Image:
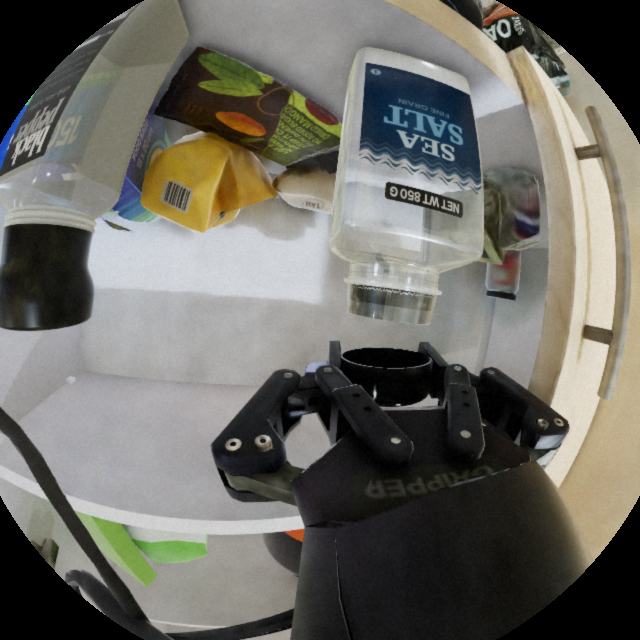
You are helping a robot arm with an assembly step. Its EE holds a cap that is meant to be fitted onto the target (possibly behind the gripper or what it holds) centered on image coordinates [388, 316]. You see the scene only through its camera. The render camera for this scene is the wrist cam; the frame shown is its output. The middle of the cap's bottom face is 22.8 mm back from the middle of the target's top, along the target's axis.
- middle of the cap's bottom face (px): [386, 356]
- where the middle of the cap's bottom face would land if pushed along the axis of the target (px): [392, 317]
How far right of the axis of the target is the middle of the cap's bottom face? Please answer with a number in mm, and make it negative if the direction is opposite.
+2.2
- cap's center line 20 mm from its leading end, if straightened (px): [380, 387]
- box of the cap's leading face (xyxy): [339, 347, 432, 368]
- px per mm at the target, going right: 1.7
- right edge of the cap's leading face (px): [432, 358]
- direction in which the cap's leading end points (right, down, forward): [0.02, -1.00, -0.08]
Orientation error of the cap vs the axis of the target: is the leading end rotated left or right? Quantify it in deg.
left, 6°
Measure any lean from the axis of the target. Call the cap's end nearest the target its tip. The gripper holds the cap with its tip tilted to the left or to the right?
The tip is tilted to the left.
